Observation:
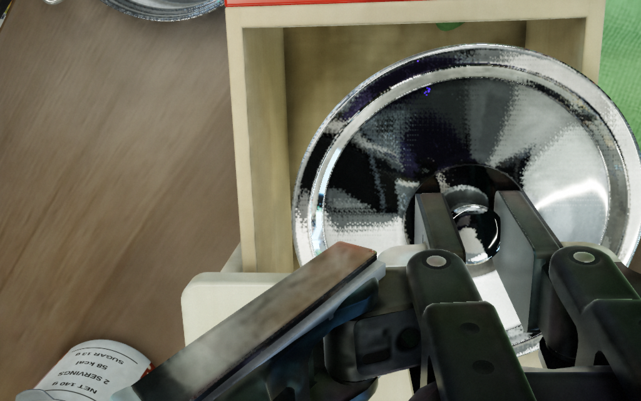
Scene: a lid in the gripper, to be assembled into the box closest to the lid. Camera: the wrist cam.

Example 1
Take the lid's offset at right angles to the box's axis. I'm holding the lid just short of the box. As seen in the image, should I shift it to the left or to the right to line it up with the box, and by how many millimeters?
To the left, 15.3 mm

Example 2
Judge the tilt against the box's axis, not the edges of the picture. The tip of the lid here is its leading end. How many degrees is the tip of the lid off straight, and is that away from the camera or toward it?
6°, toward the camera

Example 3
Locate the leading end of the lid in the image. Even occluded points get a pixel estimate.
[463, 218]

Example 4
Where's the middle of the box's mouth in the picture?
[407, 202]

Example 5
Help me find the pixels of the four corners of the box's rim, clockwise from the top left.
[241, 26], [587, 16], [556, 360], [261, 351]

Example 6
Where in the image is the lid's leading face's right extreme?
[616, 180]

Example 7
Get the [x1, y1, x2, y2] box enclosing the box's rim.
[241, 16, 587, 360]

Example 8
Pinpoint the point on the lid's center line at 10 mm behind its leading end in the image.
[470, 233]

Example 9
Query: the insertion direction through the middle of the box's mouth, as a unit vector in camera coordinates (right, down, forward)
[0.10, -0.28, 0.95]

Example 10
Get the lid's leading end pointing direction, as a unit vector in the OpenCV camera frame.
[0.04, -0.37, 0.93]

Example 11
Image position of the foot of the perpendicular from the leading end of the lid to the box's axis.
[409, 224]

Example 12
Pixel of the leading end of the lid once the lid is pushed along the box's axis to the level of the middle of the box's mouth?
[454, 196]
